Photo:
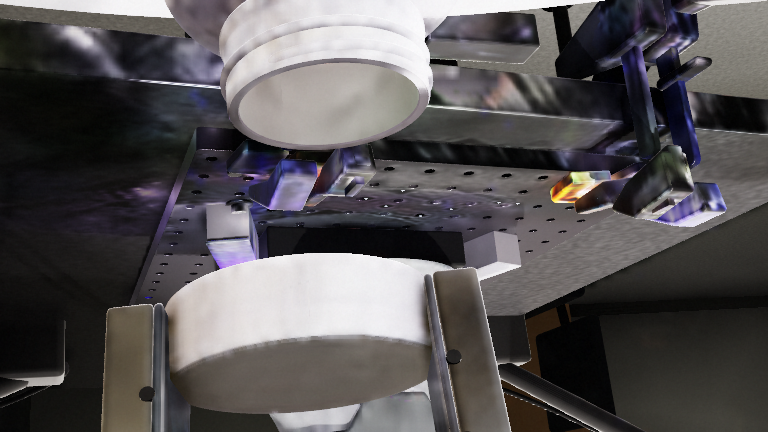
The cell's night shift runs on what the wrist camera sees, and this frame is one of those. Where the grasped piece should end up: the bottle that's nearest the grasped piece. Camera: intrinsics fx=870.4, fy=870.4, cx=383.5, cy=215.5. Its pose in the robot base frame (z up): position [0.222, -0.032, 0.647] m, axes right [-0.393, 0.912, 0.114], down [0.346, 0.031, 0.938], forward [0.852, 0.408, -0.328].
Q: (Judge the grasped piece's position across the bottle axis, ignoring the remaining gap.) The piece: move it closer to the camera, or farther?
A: Farther
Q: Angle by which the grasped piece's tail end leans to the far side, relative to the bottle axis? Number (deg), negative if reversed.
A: -6
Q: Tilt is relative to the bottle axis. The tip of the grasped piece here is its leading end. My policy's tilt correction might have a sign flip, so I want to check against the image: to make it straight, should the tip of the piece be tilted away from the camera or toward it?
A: The tip should be tilted toward the camera.
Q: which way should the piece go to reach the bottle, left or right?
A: right
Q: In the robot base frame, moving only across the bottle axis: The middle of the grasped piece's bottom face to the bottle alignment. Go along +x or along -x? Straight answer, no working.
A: +x
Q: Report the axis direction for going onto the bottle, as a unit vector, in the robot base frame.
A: [0.00, 0.00, -1.00]
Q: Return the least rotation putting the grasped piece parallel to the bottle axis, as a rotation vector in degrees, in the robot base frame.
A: [-2, 6, 0]
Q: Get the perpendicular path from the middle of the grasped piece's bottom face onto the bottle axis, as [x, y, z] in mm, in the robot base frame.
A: [4.9, 9.9, 0.0]
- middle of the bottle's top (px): (329, 108)
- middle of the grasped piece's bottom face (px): (301, 306)
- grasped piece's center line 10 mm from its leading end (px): (306, 371)
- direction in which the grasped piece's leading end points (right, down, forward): [-0.12, -0.89, 0.43]
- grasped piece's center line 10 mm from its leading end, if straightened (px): (307, 373)
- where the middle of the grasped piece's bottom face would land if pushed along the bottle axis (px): (283, 90)
